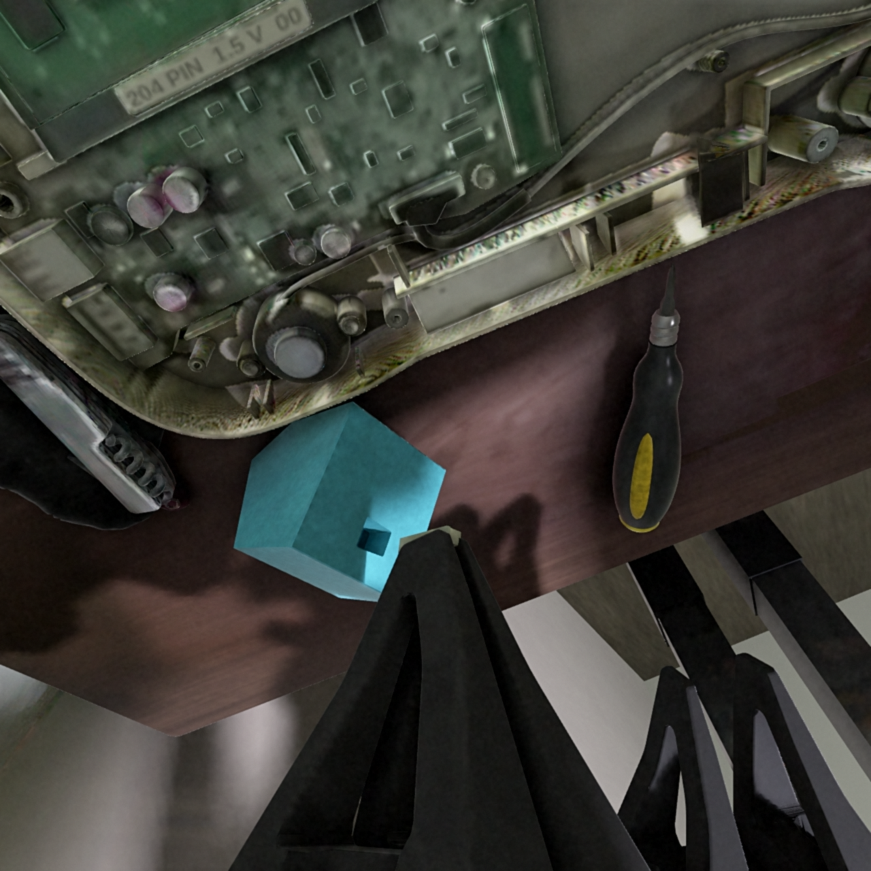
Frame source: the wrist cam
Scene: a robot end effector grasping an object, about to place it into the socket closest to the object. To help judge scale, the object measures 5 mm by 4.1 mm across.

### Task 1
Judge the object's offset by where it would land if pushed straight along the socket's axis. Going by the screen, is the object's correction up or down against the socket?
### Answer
The correction is up on the screen.
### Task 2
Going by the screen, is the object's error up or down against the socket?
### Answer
The error is down on the screen.
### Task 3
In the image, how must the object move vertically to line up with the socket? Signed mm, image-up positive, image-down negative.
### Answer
+3 mm
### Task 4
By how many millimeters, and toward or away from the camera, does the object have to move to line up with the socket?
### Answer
3 mm away from the camera.
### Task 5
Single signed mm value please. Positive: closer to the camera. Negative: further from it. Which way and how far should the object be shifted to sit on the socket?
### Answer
-3
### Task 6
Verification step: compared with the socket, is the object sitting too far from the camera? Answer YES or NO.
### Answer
NO
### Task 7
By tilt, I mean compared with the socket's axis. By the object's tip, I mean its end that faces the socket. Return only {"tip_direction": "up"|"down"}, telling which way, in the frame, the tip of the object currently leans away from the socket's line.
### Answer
{"tip_direction": "down"}
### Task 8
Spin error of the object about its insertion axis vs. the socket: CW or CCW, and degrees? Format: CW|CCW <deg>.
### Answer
CCW 8
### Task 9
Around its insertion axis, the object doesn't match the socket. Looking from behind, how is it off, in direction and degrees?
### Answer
Counter-clockwise by 8°
